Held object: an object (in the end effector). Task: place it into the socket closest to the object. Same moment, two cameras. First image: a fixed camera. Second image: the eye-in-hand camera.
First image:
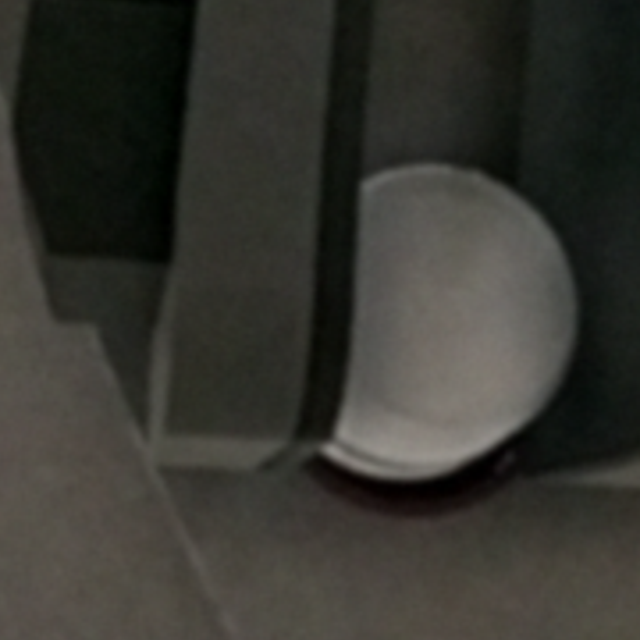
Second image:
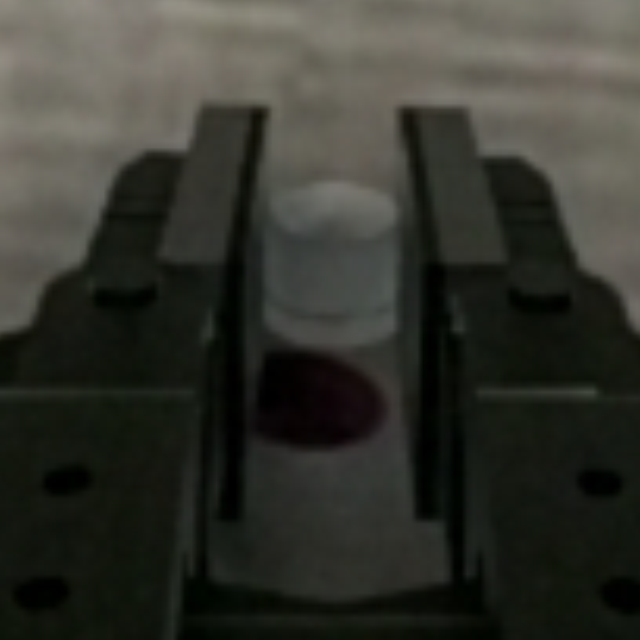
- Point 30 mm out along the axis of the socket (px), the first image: (496, 201)
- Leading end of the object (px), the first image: (399, 342)
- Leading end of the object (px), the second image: (332, 309)

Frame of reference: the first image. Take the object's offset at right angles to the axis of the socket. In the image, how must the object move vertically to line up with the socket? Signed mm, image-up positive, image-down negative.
+0.6 mm

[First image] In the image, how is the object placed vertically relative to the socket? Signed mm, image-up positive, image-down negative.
-0.6 mm
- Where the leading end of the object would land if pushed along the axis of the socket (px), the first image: (383, 383)
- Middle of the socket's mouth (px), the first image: (411, 375)
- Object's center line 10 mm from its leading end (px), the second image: (334, 216)

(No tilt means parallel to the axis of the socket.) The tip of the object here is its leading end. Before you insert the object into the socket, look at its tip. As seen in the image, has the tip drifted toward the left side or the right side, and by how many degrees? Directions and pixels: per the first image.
The left side, 7 degrees

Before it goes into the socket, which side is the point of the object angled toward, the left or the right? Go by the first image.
It's angled toward the left.
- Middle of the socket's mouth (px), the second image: (302, 397)
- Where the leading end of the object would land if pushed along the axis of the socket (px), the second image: (318, 395)

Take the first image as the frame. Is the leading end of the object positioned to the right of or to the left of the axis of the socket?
Left

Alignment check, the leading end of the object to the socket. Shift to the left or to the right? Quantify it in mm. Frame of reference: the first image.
1.6 mm right

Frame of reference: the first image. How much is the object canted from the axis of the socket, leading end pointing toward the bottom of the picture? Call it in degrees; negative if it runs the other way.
-1
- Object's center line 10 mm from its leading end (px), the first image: (448, 295)
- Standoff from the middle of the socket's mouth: 9.7 mm
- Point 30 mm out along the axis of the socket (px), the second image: (346, 120)
